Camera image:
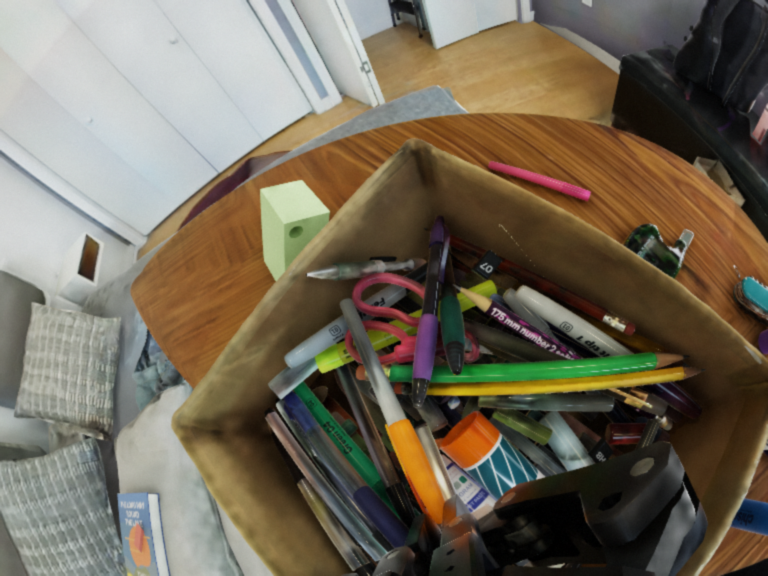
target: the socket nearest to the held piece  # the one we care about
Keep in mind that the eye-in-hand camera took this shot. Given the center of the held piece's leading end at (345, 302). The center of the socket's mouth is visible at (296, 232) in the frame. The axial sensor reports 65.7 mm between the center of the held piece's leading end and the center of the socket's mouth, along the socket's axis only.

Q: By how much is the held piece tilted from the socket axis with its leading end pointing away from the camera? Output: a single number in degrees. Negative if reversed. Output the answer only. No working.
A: 5
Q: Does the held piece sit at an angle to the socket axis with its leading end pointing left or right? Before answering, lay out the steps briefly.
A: Leading end at (345, 302)
50 mm back along its center line: (377, 378)
If it were straight, that would be at (397, 370)
The difference has a component of 20.3 px left
At about 1.99 px/mm, that's 20.3 / 1.99 = 10.2 mm
Its rear end leans asin(10.2 / 50) = 12° that way, so its leading end points right
Answer: right
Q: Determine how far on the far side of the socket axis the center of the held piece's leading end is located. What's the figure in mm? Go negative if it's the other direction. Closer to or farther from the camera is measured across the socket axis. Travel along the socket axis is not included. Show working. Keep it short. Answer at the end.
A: Leading end at (345, 302), socket at (296, 232)
Gap along the axis ≈ 65.7 mm
Pushed straight in, it lands at (297, 235)
Its miss has a component of 3.2 px away from the camera
Scale that way ≈ 1.03 px/mm
Offset = 3.2 / 1.03 = 3.1 mm
Answer: 3.1
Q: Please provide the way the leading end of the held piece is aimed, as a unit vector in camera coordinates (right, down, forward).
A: [-0.37, -0.74, 0.56]
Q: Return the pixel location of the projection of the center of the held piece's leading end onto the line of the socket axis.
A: (345, 299)
